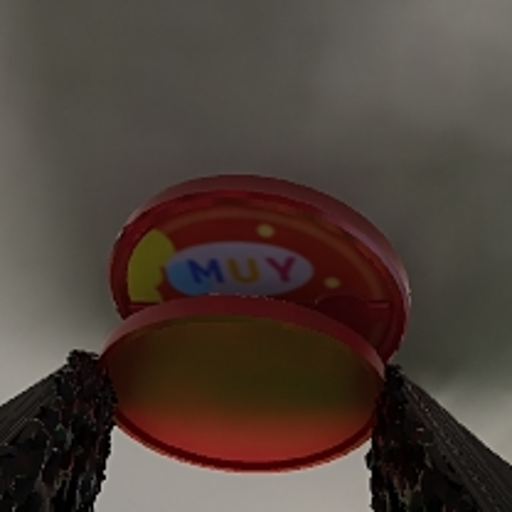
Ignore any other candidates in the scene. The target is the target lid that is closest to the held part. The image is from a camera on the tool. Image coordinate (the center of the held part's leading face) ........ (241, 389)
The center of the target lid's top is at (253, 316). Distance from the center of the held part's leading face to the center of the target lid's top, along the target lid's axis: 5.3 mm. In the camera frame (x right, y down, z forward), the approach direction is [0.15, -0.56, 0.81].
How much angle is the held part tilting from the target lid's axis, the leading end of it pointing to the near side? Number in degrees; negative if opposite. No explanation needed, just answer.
-1
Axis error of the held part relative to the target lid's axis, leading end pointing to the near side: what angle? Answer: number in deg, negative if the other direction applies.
-1
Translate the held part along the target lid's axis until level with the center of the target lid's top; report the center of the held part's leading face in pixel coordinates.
(246, 365)
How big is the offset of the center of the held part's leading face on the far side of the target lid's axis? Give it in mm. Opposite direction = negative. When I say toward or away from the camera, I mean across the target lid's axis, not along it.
13.8
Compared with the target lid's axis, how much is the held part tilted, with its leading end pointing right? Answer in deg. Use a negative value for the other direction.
-6
